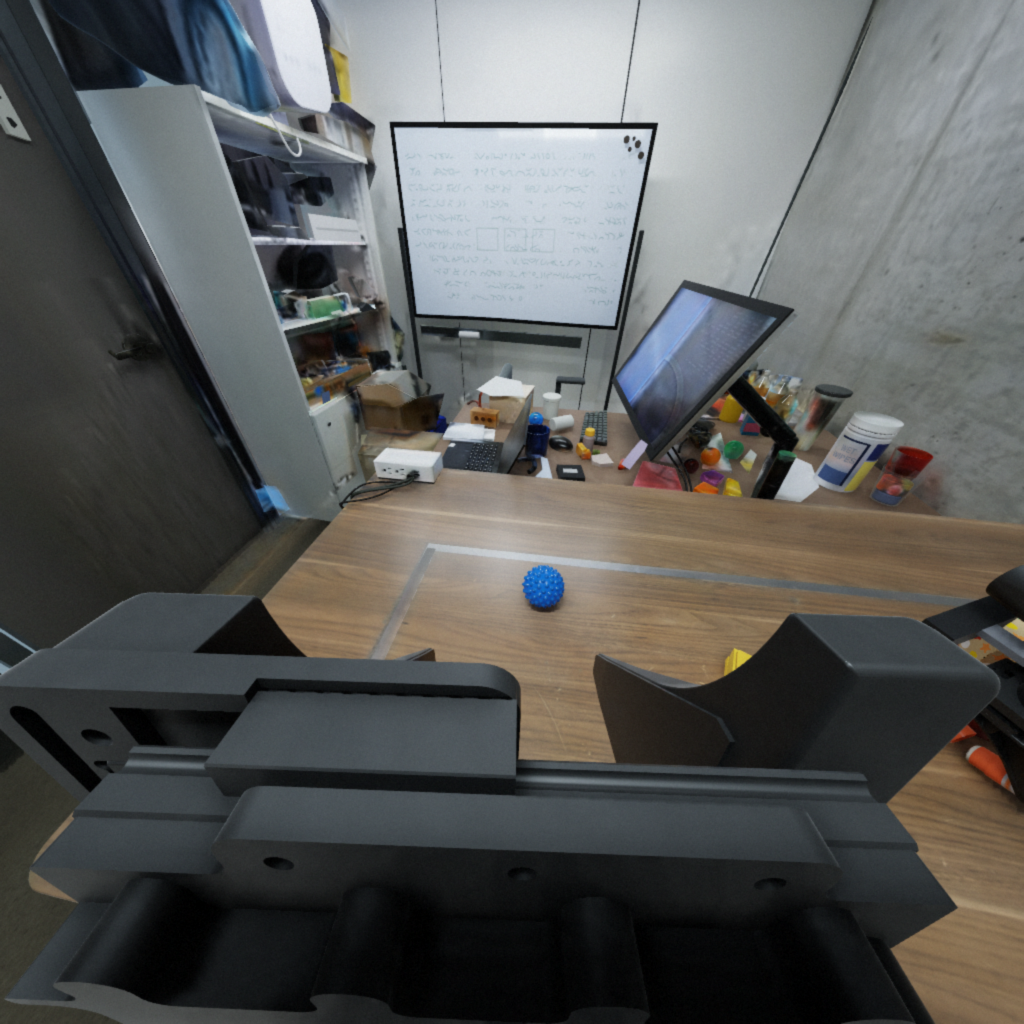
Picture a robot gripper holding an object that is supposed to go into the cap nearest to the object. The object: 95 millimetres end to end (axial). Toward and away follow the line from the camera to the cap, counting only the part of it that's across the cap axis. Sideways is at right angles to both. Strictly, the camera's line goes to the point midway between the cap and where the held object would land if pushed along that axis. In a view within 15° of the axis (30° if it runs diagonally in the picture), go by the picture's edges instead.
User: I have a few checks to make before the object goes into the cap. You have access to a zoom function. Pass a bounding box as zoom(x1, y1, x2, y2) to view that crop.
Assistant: zoom(904, 680, 1024, 800)
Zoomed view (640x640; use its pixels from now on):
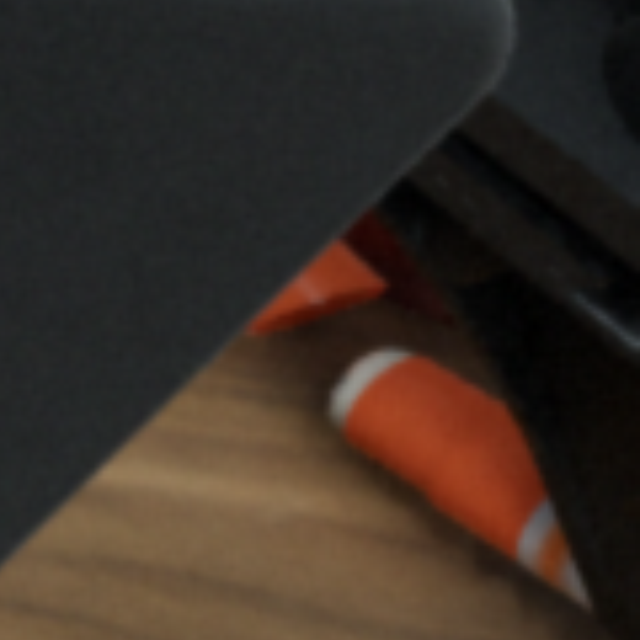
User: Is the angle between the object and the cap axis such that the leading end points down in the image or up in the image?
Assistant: down
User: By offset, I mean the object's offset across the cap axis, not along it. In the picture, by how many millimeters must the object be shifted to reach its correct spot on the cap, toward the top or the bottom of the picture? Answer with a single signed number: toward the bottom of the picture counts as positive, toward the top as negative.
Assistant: -4.0 mm
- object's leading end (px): (364, 385)
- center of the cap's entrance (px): (315, 310)
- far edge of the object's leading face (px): (383, 399)
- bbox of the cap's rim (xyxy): [252, 287, 380, 333]
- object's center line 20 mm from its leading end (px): (511, 478)
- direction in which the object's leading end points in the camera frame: [-0.20, -0.26, 0.94]
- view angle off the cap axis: 84°
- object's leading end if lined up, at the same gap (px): (385, 377)
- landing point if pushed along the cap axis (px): (295, 318)
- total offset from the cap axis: 4.6 mm
